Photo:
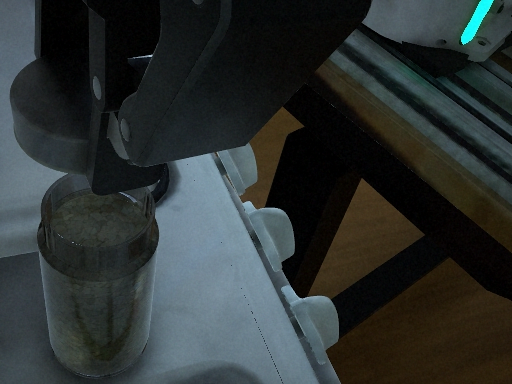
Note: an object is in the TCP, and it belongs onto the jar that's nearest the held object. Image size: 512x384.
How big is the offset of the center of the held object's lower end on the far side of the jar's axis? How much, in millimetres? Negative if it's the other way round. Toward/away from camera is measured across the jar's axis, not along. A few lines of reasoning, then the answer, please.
Leading end at (91, 124), jar at (99, 206)
Gap along the axis ≈ 32.7 mm
Pushed straight on, it lands at (92, 194)
Its miss has a component of 12.0 px to the far side
Scale that way ≈ 2.15 px/mm
Offset = 12.0 / 2.15 = 5.6 mm
So: 5.6
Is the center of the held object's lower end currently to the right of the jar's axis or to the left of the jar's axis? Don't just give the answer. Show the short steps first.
Leading end at (91, 124), jar at (99, 206)
Gap along the axis ≈ 32.7 mm
Pushed straight on, it lands at (92, 194)
Its miss has a component of 6.3 px left
Scale that way ≈ 2.96 px/mm
Offset = 6.3 / 2.96 = 2.1 mm
So: Left
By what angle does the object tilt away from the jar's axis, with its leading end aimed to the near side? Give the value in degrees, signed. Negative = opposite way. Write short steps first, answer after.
Leading end at (91, 124)
10 mm back along its center line: (89, 99)
If it were straight, that would be at (90, 99)
The difference has a component of 0.2 px to the far side
At about 2.13 px/mm, that's 0.2 / 2.13 = 0.1 mm
Its tail end leans asin(0.1 / 10) = 1° that way, so its leading end points to the near side
So: 1
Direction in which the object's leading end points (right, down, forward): [-0.14, 0.68, 0.72]
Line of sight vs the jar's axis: 41°
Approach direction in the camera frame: [-0.18, 0.67, 0.72]
